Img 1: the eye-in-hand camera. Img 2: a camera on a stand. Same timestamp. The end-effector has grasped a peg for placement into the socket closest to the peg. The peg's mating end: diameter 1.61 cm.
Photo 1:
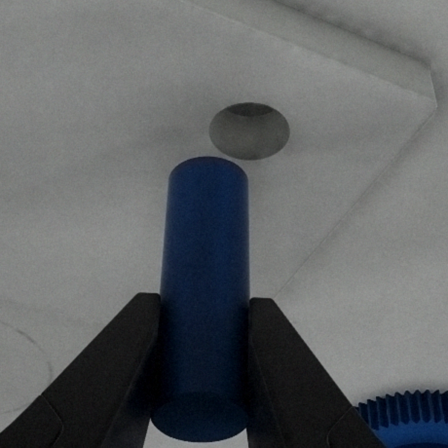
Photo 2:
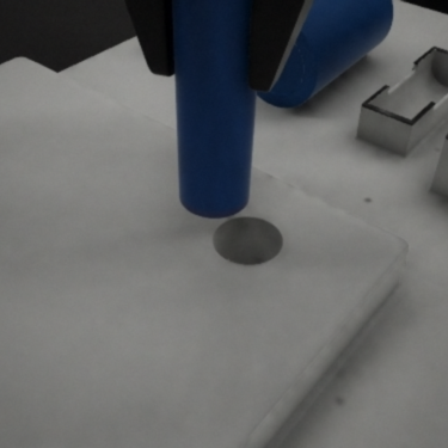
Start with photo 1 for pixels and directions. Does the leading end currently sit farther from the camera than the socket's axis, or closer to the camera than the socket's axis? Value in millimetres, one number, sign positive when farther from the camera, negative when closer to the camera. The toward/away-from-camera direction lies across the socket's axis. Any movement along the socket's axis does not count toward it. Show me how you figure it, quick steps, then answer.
Photo 1: leading end at [208, 181], socket at [249, 132]
Photo 2: leading end at [214, 196], socket at [247, 239]
Let g be the gap along the axis, d the offset away from photo 1's camera, and s the offset to the right in photo 1
s ≈ -7.9 mm
In photo 1 it looks 9.9 mm out along the axis: 0.7 g + 0.71 d + 0.02 s = 9.9
In photo 2 it looks 9.5 mm out along the axis: 0.73 g - 0.67 d - 0.14 s = 9.5
Solving: g = 12.9 mm, d = 1.5 mm
=> 1.5

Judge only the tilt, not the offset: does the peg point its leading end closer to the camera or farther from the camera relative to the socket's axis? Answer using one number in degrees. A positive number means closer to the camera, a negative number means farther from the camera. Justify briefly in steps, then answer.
If it were straight, the peg would be seen about 48° from end-on
It's seen about 49° from end-on
Its tail end leans 49 - 48 = 1° farther from the camera, so its leading end points closer to the camera
=> 1

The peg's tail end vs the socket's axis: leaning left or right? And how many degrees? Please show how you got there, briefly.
Leading end at [208, 181]
30 mm back along its center line: [202, 311]
If it were straight, that would be at [200, 310]
The difference has a component of 2.3 px right
At about 5.75 px/mm, that's 2.3 / 5.75 = 0.4 mm
Its tail end leans asin(0.4 / 30) = 1° that way, so its leading end points left
=> right, 1°

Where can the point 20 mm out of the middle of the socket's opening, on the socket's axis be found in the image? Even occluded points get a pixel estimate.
[247, 205]

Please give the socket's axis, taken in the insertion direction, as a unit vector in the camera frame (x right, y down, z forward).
[0.00, -0.65, 0.76]

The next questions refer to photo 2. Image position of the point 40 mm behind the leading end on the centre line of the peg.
[214, 28]

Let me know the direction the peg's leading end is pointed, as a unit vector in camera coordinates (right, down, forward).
[-0.03, 0.72, 0.70]

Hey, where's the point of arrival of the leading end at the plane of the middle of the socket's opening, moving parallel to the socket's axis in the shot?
[214, 237]

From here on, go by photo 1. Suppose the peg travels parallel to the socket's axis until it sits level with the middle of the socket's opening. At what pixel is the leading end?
[211, 136]

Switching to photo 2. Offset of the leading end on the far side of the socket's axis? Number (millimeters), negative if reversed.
0.5
